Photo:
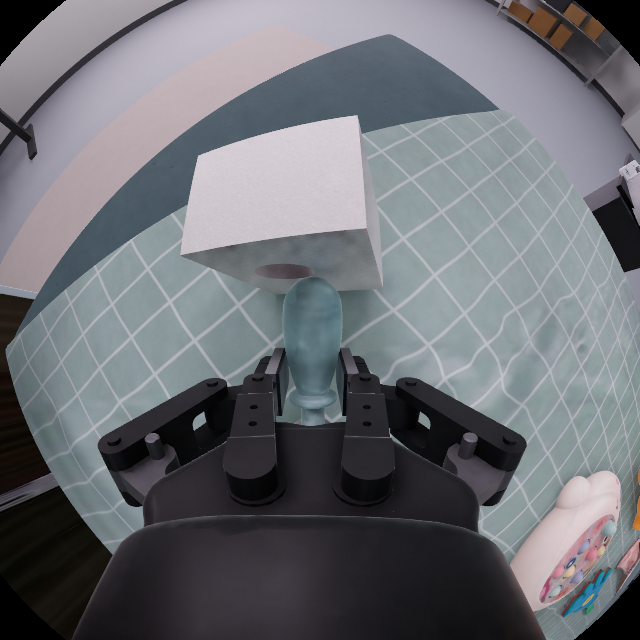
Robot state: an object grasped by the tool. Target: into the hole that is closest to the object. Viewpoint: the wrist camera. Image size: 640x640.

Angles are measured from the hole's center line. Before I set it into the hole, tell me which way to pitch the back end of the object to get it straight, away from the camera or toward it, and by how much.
Toward the camera by 8.8°
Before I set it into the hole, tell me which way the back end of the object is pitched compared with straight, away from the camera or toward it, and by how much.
Away from the camera by 8.8°
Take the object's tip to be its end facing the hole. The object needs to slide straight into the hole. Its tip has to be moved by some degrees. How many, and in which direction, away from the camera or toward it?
8.8 degrees, away from the camera.
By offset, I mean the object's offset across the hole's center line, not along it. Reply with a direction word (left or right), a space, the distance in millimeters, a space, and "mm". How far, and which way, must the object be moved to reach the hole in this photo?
left 14.9 mm
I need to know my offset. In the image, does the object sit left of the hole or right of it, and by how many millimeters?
Right of it, 14.9 mm
